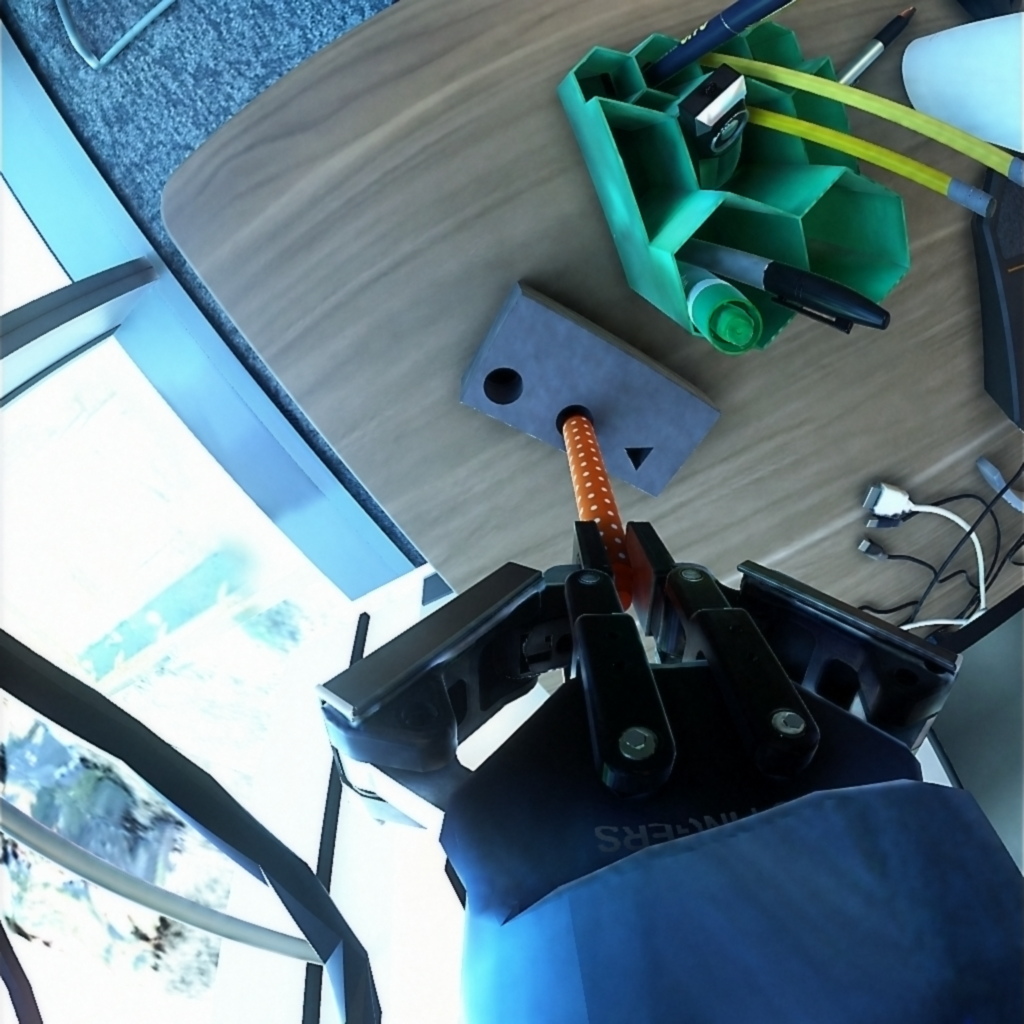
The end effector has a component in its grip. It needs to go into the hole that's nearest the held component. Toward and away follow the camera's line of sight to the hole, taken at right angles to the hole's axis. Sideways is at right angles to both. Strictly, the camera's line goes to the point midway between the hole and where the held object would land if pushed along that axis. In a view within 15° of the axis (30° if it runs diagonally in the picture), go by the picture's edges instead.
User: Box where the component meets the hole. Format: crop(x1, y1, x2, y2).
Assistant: crop(520, 390, 620, 490)
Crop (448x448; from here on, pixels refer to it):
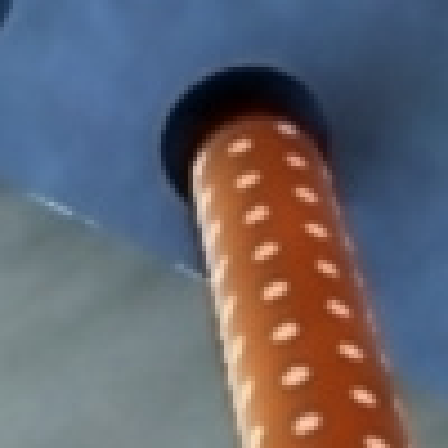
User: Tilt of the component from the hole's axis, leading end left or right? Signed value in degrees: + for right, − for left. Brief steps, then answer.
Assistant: Leading end at [256, 170]
50 mm back along its center line: [319, 419]
If it were straight, that would be at [349, 419]
The difference has a component of 28.7 px left
At about 11.22 px/mm, that's 28.7 / 11.22 = 2.6 mm
Its rear end leans asin(2.6 / 50) = 3° that way, so its leading end points right
Answer: 3
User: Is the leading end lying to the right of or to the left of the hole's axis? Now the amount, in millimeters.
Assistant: Right, 0.1 mm
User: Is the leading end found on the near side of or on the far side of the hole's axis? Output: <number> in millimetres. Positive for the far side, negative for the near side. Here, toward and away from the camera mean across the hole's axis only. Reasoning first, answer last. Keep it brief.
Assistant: Leading end at [256, 170], hole at [245, 144]
Gap along the axis ≈ 1.0 mm
Pushed straight in, it lands at [255, 166]
Its miss has a component of 23.9 px to the far side
Scale that way ≈ 8.29 px/mm
Offset = 23.9 / 8.29 = 2.9 mm
Answer: 2.9
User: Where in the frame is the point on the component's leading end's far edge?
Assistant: [276, 224]
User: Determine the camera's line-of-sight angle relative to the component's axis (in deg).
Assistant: 27°
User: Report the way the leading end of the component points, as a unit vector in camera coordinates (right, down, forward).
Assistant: [-0.01, -0.58, 0.82]
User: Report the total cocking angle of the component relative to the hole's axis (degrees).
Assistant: 3°
